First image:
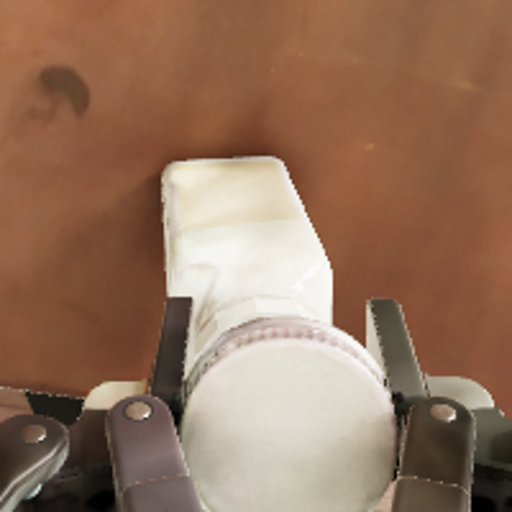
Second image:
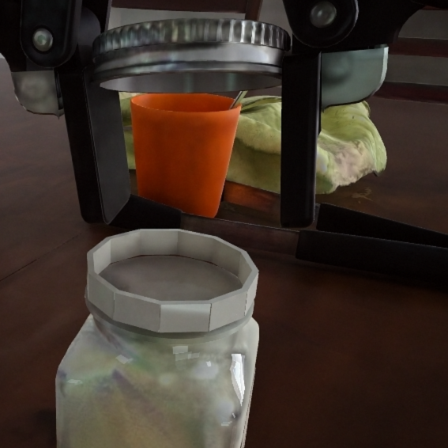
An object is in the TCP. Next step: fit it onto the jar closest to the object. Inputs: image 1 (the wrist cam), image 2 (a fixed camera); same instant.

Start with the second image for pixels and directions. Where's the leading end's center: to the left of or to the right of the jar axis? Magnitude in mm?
right, 1.4 mm

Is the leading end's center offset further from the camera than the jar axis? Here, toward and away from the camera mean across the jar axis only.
yes

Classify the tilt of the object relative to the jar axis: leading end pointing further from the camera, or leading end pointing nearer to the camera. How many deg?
nearer, 15°
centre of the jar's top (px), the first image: [266, 379]
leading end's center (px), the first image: [285, 422]
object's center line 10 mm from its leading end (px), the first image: [288, 443]
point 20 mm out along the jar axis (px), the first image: [279, 431]
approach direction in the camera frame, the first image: [-0.09, -0.33, 0.94]
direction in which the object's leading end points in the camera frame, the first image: [0.01, -0.10, 0.99]
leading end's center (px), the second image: [188, 85]
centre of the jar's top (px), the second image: [170, 261]
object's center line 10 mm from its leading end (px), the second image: [189, 39]
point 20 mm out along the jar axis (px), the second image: [176, 176]
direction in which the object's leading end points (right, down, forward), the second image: [0.00, 0.99, 0.14]
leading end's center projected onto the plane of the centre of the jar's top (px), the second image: [178, 235]
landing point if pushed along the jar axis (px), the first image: [260, 327]

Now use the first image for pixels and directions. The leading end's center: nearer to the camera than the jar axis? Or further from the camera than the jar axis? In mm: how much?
nearer, 14.9 mm
